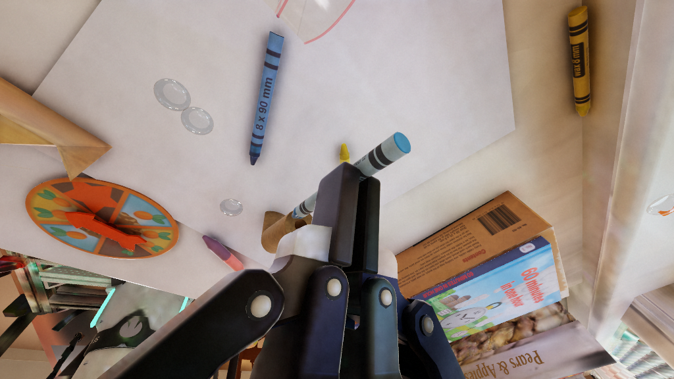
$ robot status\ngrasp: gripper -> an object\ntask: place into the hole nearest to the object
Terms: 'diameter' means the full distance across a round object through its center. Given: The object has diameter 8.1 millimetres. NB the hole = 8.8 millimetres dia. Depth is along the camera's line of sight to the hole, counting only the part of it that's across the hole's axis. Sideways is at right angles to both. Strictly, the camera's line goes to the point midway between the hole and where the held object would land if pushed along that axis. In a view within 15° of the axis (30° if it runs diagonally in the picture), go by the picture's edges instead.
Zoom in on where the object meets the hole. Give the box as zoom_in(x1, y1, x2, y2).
zoom_in(250, 170, 350, 270)
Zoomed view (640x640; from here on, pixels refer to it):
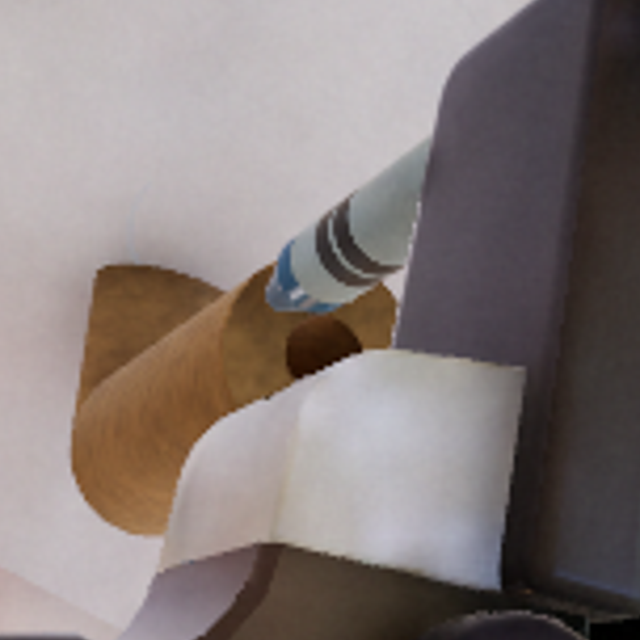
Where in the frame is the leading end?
(277, 298)
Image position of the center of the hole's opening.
(325, 356)
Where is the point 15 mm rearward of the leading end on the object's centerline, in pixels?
(341, 254)
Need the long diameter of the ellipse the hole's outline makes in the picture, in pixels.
85
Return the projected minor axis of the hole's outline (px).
76
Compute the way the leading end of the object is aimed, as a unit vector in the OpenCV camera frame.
[-0.55, 0.36, 0.76]
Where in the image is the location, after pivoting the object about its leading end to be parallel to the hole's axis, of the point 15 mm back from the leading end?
(343, 255)
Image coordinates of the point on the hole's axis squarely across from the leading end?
(336, 350)
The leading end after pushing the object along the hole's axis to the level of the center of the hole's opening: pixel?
(266, 305)
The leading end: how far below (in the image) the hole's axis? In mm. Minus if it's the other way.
-7.6
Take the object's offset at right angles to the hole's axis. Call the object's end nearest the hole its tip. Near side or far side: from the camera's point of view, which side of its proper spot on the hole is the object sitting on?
Near side
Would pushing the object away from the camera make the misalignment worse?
No
